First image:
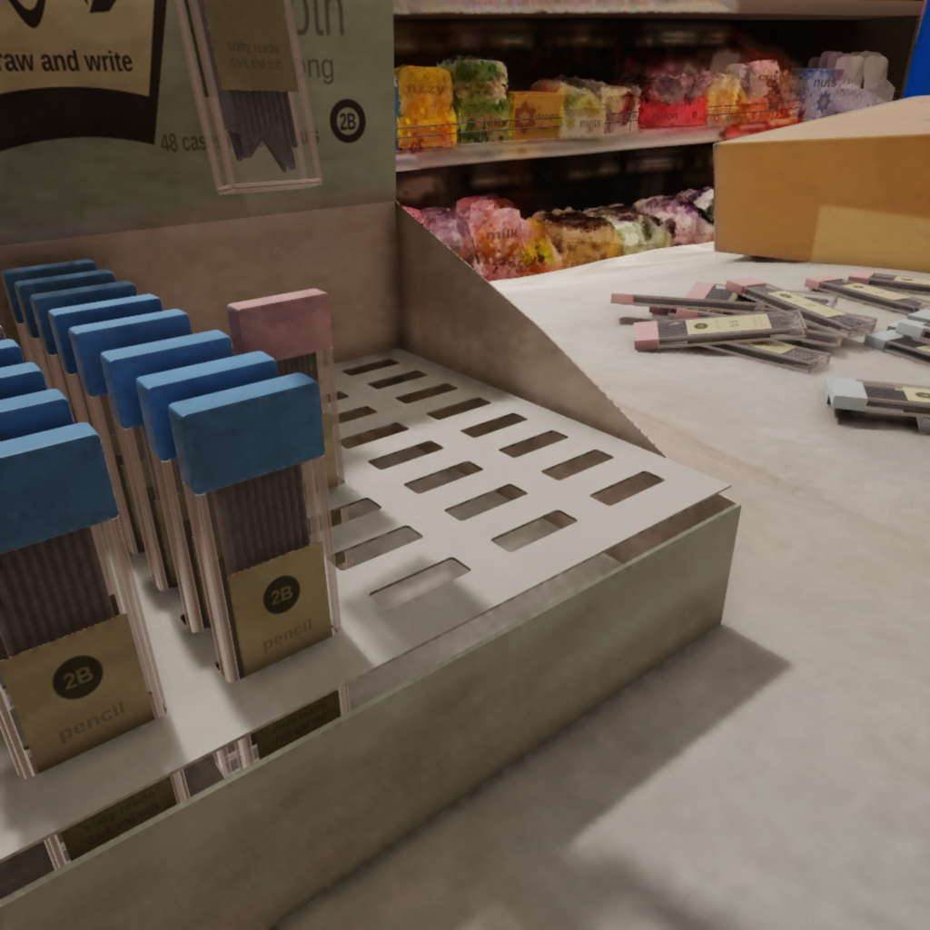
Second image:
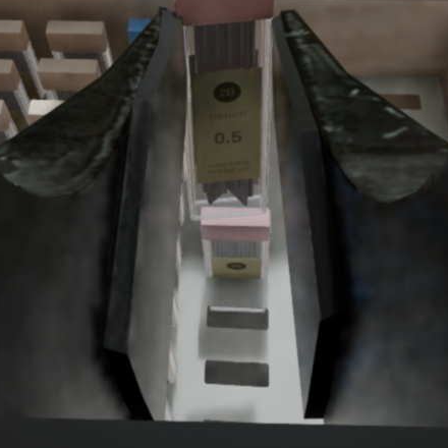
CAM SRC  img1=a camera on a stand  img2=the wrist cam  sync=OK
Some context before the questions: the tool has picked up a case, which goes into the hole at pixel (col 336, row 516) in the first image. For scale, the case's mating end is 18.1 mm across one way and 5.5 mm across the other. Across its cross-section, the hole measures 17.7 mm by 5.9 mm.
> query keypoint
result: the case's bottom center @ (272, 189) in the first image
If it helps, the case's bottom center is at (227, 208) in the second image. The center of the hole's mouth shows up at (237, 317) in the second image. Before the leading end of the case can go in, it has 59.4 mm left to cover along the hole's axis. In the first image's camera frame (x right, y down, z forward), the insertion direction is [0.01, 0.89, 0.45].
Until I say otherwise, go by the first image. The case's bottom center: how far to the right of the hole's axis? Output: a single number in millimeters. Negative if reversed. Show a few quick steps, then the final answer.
Bottom at (272, 189), hole at (336, 516)
Gap along the axis ≈ 59.4 mm
Pushed straight in, it lands at (308, 504)
Its miss has a component of 26.4 px to the left
Scale that way ≈ 5.19 px/mm
Offset = 26.4 / 5.19 = 5.1 mm
=> -5.1
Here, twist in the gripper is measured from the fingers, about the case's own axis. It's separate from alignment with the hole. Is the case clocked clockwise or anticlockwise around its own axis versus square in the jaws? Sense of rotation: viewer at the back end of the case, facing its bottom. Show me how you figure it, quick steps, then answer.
Across its bottom, its midline runs from (222, 193) to (316, 186)
Square in the fingers, that would run from (219, 194) to (319, 185)
So it's rolled about 7° anticlockwise
=> anticlockwise
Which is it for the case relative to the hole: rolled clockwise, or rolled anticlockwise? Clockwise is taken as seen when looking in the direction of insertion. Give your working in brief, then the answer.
Across its bottom, its midline runs from (222, 193) to (316, 186)
Matched to the hole, that would run from (219, 194) to (320, 185)
So it's rolled about 9° anticlockwise
=> anticlockwise
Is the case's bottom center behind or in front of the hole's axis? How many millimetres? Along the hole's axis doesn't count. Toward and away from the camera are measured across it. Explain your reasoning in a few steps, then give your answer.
The first image: bottom at (272, 189), hole at (336, 516)
The second image: bottom at (227, 208), hole at (237, 317)
Let g be the gap along the axis, d the offset away from the first image's camera, and s the offset to the right in the first image
s ≈ -5.1 mm
In the first image it looks 54.4 mm out along the axis: 0.87 g + 0.5 d + 0.01 s = 54.4
In the second image it looks 22.9 mm out along the axis: 0.26 g + 0.85 d - 0.46 s = 22.9
Solving: g = 59.1 mm, d = 6.1 mm
=> 6.1 mm behind
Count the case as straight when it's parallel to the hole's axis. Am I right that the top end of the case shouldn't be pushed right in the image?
No
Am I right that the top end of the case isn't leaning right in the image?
Yes
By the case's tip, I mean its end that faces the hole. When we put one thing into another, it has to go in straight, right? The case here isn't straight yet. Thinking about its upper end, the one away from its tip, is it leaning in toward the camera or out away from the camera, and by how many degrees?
Out away from the camera, 11 degrees.
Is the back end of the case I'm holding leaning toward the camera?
No.
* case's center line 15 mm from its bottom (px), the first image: (252, 90)
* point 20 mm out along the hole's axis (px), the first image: (327, 421)
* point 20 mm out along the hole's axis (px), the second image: (236, 295)
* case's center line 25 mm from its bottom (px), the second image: (226, 140)
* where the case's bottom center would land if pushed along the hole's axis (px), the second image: (231, 289)
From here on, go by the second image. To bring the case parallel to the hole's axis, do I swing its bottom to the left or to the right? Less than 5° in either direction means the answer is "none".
none
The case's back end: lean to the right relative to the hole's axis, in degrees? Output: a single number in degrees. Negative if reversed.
1
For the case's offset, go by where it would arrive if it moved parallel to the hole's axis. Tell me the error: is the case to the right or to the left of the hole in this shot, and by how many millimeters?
To the left, 1.5 millimeters
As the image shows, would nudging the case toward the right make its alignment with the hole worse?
No
